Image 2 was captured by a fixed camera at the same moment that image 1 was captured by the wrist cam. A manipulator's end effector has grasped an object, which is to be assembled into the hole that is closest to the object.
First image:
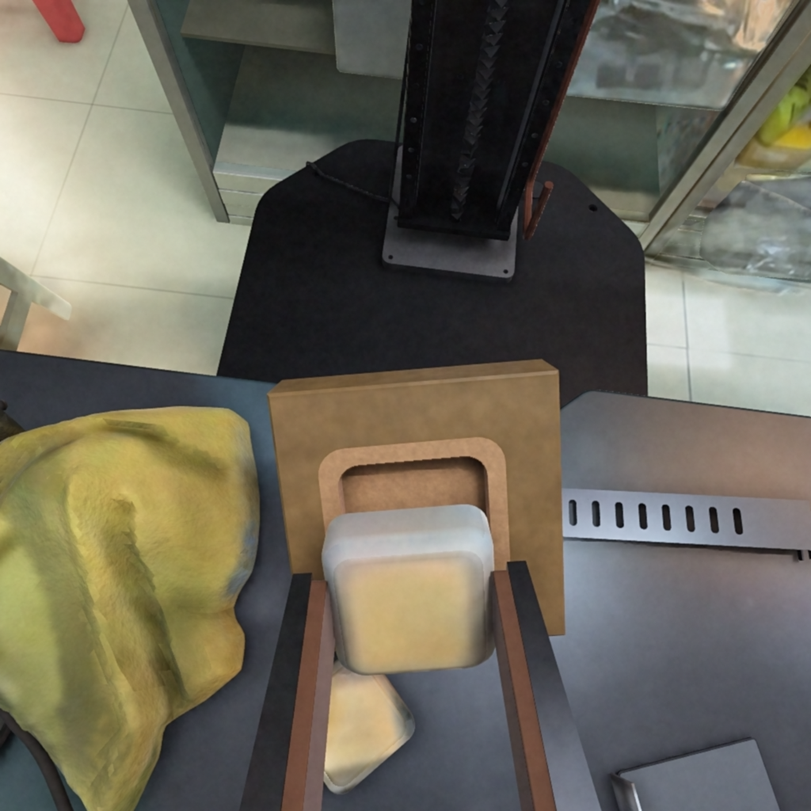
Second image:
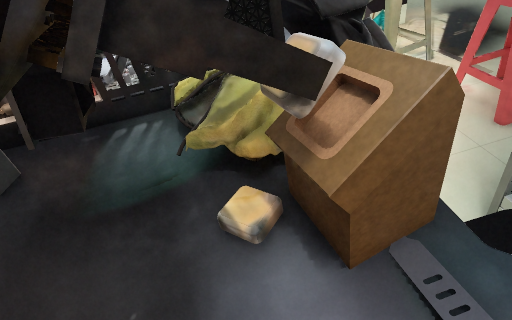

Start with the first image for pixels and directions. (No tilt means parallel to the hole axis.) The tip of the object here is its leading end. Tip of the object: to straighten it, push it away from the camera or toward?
Away

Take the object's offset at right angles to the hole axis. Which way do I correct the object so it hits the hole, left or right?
right

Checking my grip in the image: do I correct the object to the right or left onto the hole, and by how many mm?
Right, 1.6 mm

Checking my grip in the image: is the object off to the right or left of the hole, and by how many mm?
Left, 1.6 mm
